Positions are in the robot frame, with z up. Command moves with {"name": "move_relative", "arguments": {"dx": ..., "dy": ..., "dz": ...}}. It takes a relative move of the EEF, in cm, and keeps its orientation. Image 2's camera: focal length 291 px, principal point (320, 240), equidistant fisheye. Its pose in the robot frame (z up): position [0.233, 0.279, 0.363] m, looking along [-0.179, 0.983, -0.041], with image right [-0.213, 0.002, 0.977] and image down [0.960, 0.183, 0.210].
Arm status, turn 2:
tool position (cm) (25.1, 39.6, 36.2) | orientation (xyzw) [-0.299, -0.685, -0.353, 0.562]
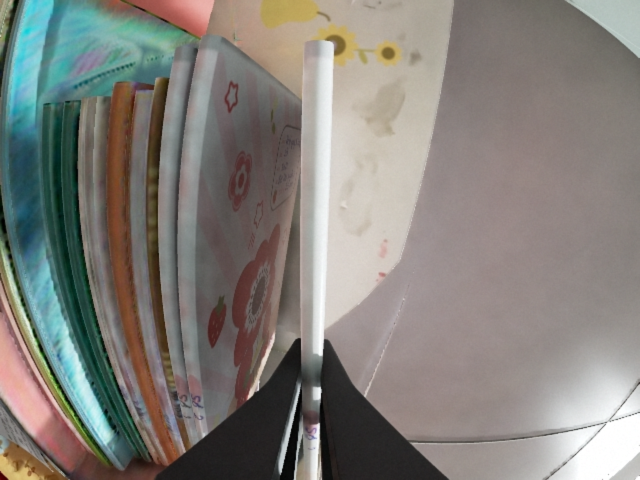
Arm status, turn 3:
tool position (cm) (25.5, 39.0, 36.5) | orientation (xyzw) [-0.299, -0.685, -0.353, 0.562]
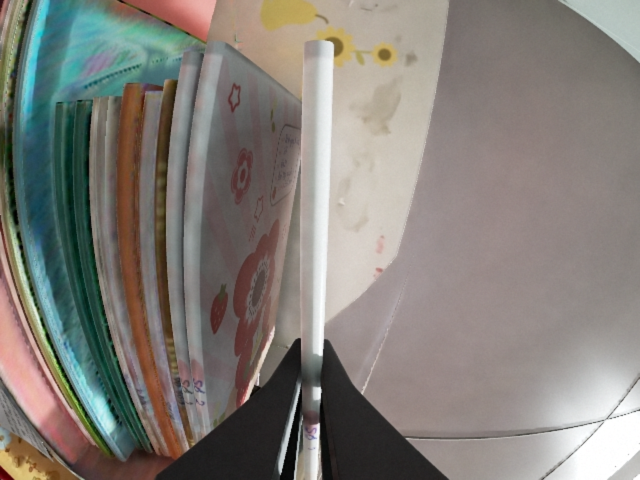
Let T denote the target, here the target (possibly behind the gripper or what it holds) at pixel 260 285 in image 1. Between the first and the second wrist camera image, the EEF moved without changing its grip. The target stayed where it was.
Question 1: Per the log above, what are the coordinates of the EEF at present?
(25.5, 39.0, 36.5)
